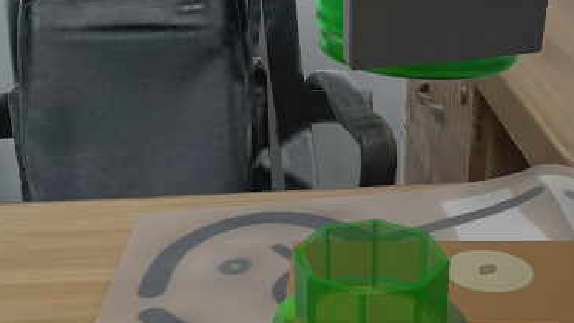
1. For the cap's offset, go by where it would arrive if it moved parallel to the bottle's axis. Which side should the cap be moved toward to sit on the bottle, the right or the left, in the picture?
left
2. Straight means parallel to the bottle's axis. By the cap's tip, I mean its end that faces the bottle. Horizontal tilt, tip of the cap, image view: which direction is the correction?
Right
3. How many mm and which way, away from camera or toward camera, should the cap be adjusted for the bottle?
4 mm toward the camera.
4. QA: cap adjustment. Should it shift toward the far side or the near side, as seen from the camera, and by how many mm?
Near side, 4 mm
